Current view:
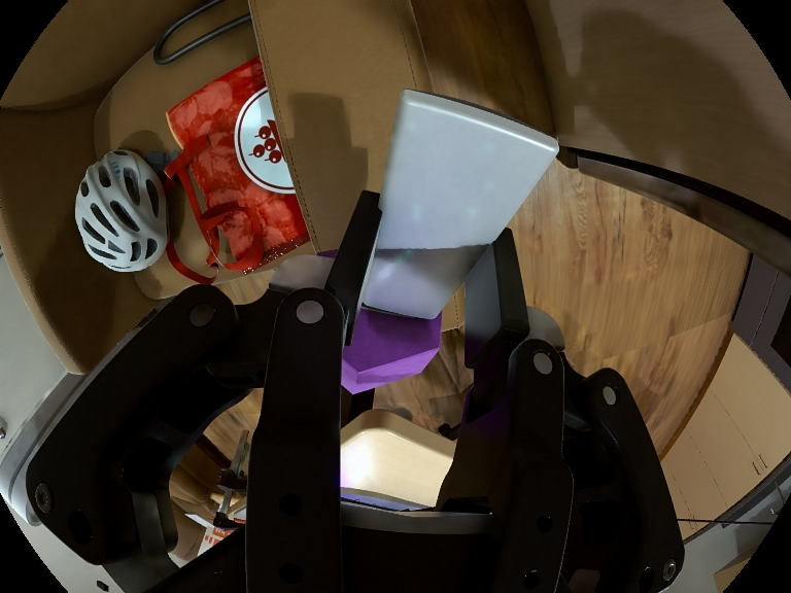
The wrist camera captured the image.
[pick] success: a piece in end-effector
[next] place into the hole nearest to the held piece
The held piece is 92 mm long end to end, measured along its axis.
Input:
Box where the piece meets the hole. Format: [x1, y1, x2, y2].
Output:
[240, 50, 610, 420]
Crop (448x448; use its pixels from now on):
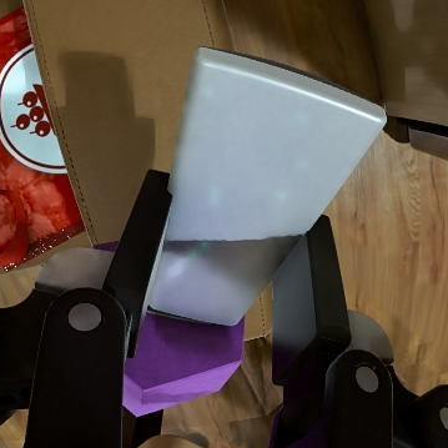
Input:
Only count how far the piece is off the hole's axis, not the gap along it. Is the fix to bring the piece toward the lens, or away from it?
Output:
Away from the lens, 1.4 mm.
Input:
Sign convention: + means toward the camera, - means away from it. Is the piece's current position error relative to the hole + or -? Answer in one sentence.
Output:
The error is +.
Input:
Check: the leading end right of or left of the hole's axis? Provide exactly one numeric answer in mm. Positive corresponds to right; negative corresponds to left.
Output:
+11.7
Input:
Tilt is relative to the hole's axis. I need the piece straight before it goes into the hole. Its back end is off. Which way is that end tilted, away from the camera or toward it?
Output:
Toward the camera.
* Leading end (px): (193, 310)
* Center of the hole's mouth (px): (162, 298)
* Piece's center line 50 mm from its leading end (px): (230, 227)
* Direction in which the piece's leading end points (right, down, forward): [-0.16, 0.41, 0.90]
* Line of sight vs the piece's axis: 25°
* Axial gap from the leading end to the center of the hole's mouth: 1.1 mm
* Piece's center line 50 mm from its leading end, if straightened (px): (234, 205)
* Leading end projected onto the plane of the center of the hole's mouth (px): (193, 311)
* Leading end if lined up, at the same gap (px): (163, 297)
